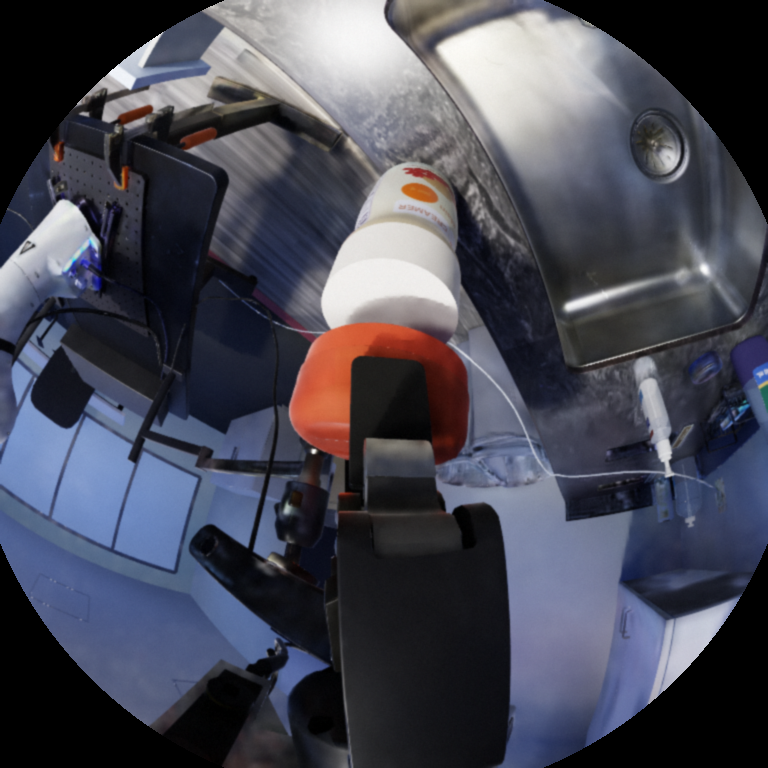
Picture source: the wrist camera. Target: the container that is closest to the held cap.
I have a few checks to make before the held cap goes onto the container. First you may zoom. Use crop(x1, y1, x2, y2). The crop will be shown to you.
crop(280, 190, 550, 460)
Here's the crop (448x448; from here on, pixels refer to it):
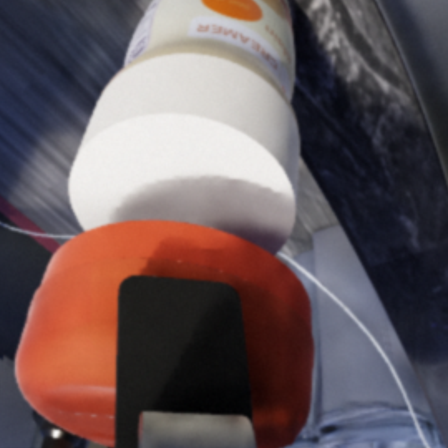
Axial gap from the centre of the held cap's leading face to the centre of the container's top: 25.4 mm
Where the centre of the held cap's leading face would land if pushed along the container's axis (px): [188, 239]
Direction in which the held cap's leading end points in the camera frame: [0.15, -0.86, 0.48]
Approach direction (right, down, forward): [0.15, -0.83, 0.54]
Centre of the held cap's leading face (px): [176, 308]
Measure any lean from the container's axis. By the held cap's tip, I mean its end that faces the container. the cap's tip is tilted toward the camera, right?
yes
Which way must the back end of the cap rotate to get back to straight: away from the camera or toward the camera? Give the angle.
Toward the camera, 4°
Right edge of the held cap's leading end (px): [303, 332]
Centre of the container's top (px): [179, 211]
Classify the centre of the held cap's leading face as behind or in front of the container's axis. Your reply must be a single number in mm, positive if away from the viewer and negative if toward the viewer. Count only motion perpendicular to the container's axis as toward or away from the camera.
11.2
